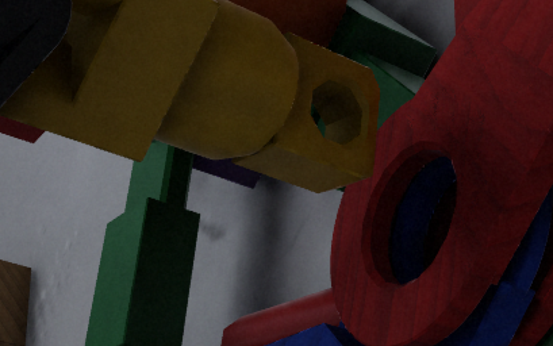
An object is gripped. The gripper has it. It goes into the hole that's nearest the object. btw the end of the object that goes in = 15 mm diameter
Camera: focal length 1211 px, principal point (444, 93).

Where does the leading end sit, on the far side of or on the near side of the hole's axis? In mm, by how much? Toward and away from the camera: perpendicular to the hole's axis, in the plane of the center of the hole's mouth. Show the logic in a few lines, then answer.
Leading end at (362, 138), hole at (407, 213)
Gap along the axis ≈ 9.8 mm
Pushed straight in, it lands at (422, 161)
Its miss has a component of 4.5 px to the far side
Scale that way ≈ 4.15 px/mm
Offset = 4.5 / 4.15 = 1.1 mm
=> 1.1 mm to the far side
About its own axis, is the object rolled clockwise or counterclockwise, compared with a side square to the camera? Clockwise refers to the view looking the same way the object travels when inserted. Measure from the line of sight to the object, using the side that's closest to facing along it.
counterclockwise
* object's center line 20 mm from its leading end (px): (232, 86)
